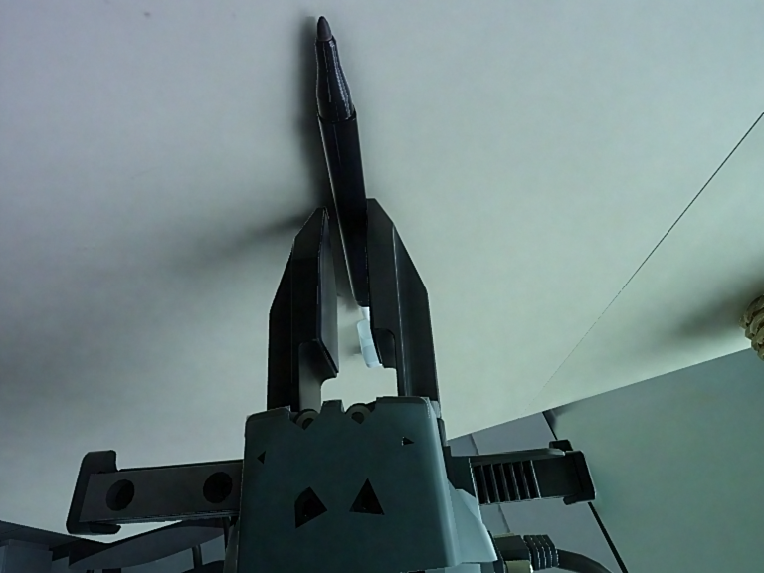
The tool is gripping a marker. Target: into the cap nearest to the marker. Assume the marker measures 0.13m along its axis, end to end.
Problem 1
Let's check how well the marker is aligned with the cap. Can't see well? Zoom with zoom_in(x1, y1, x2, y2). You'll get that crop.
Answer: zoom_in(320, 280, 420, 380)
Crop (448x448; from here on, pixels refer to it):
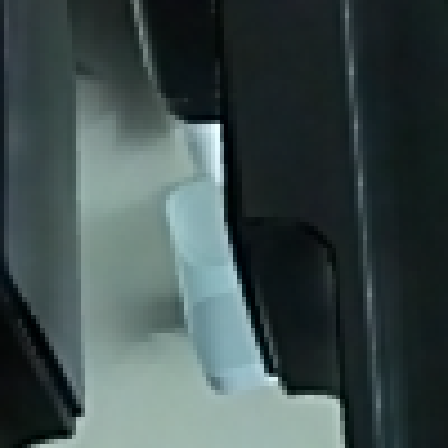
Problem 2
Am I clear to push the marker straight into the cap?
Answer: Yes. It's lined up and straight, so guide it straight in.
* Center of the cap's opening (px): [221, 219]
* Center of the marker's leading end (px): [218, 181]
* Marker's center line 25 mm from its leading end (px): [197, 43]
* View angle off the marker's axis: 30°
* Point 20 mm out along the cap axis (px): [208, 118]
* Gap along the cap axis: 7 mm
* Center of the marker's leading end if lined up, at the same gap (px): [217, 185]
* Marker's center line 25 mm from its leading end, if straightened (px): [201, 44]
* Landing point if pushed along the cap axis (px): [223, 215]
